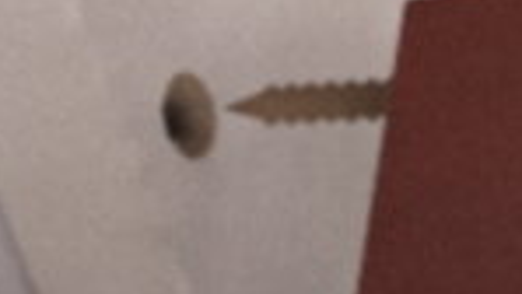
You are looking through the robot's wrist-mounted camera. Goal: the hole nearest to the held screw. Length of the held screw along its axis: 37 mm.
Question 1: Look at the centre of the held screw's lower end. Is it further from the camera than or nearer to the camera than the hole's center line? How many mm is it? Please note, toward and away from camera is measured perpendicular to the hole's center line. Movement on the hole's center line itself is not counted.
3.9 mm nearer
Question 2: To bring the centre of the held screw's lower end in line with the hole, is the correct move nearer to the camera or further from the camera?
Further
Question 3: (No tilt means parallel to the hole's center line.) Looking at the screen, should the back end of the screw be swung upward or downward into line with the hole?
upward
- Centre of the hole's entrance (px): (190, 115)
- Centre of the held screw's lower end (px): (221, 108)
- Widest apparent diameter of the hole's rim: 75 px
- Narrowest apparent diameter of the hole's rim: 44 px
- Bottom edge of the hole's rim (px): (197, 153)
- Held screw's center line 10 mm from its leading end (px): (329, 102)
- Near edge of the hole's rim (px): (167, 120)
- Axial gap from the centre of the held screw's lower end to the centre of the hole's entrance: 5.8 mm
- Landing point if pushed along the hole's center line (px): (163, 121)
